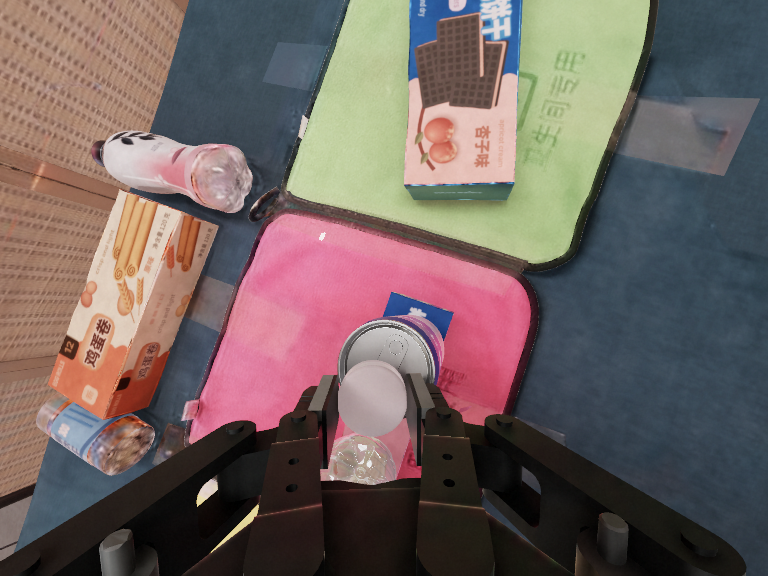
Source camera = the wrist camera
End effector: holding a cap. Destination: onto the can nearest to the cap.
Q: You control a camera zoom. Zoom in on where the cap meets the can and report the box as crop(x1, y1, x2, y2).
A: crop(260, 300, 460, 500)
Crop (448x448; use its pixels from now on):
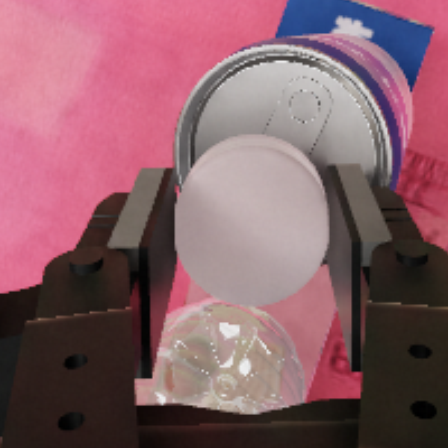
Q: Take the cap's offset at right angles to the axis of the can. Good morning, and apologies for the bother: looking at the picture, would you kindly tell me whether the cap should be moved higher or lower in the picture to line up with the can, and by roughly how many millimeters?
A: Higher, by 10.6 mm
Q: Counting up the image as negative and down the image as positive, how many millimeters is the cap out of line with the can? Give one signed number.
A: +10.6 mm
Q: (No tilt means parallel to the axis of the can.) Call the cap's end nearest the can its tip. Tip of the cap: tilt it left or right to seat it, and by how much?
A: Right by 13°
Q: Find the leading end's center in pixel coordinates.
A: (253, 207)
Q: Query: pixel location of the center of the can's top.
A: (280, 155)
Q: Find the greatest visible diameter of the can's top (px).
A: 192
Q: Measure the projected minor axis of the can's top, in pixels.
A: 180
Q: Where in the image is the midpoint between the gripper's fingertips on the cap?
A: (251, 223)
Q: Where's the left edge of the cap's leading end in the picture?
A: (180, 208)
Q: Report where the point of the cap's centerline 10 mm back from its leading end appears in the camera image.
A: (252, 220)
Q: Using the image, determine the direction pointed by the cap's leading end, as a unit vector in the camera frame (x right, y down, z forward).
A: [-0.01, 0.05, 1.00]
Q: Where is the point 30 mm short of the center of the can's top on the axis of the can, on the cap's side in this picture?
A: (247, 182)
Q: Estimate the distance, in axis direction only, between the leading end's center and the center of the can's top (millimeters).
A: 6.7
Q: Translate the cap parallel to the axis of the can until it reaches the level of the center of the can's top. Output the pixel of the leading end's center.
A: (260, 200)
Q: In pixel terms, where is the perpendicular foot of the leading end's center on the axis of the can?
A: (274, 160)
